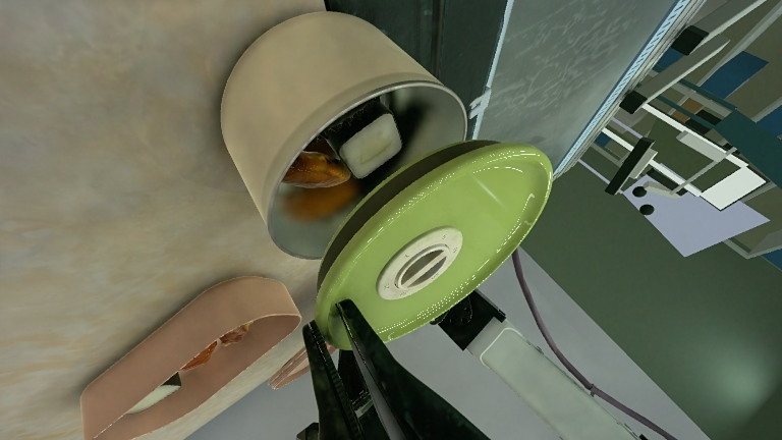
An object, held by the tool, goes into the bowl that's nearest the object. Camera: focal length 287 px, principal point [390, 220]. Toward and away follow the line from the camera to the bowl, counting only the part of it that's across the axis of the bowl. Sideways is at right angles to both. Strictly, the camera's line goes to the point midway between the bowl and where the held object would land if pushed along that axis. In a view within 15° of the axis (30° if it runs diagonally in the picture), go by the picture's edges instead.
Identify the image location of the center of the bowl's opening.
[378, 188]
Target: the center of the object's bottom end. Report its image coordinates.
[426, 242]
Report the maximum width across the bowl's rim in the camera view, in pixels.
226
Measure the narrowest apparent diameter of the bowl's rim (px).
122
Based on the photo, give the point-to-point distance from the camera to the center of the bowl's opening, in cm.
15.0 cm
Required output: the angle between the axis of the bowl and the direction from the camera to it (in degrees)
60
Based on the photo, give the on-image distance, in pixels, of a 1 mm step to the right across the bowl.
1.9
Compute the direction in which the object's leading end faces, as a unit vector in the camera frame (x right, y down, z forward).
[-0.51, -0.65, 0.56]
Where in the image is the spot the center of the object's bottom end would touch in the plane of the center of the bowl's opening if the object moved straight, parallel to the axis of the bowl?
[380, 187]
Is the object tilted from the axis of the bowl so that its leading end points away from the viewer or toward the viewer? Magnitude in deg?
10 degrees away
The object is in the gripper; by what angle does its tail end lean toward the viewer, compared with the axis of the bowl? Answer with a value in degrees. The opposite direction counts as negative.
10
